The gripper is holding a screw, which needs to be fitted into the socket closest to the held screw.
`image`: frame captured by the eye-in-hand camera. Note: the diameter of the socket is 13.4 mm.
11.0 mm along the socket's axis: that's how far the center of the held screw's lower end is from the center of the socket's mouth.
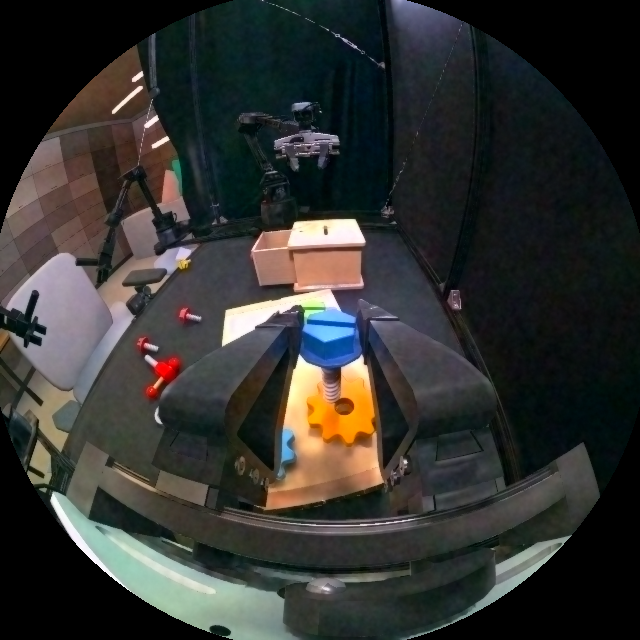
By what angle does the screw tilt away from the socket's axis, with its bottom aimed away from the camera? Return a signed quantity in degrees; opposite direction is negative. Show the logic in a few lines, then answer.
If it were straight, the screw would be seen about 28° from end-on
It's seen about 36° from end-on
Its upper end leans 36 - 28 = 8° away from the camera, so its bottom points towards the camera
=> -8
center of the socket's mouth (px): [344, 406]
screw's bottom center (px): [331, 396]
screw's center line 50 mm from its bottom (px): [330, 337]
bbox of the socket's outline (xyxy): [334, 397, 354, 415]
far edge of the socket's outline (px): [344, 397]
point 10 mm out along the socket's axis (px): [344, 399]
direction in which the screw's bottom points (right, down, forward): [0.05, 0.82, 0.57]
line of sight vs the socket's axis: 26°
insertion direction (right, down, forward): [0.06, 0.73, 0.68]
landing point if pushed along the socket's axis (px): [332, 404]
